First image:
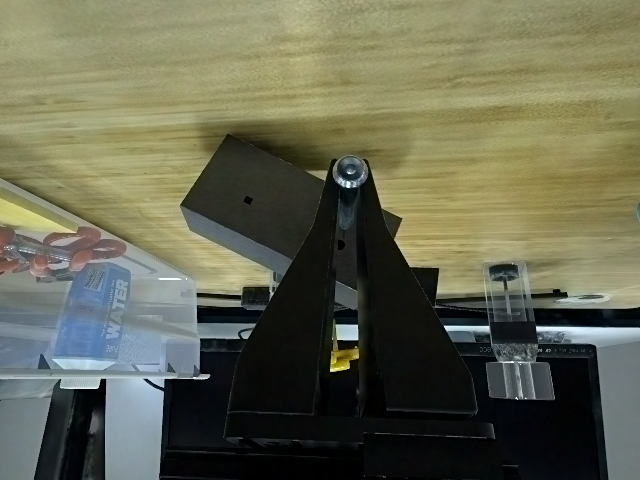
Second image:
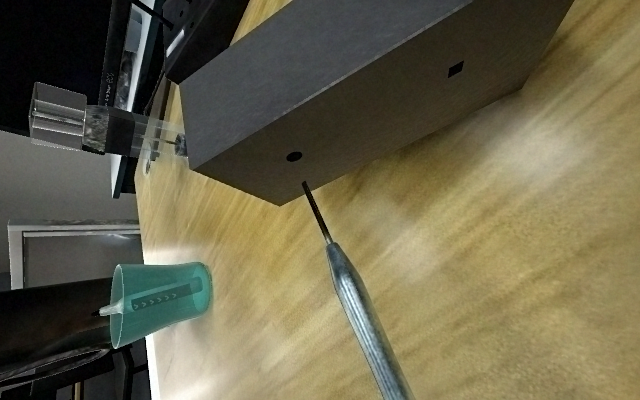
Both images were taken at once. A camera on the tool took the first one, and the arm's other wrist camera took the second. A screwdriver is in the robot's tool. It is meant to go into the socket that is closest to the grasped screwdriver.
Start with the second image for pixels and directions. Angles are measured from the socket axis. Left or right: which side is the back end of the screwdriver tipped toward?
Right
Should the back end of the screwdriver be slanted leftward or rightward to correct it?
It should be slanted leftward.
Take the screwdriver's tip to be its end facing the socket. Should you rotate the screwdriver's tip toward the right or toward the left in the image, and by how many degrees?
Toward the right, 4.3°
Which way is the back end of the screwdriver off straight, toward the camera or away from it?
Toward the camera, by 12.1°.
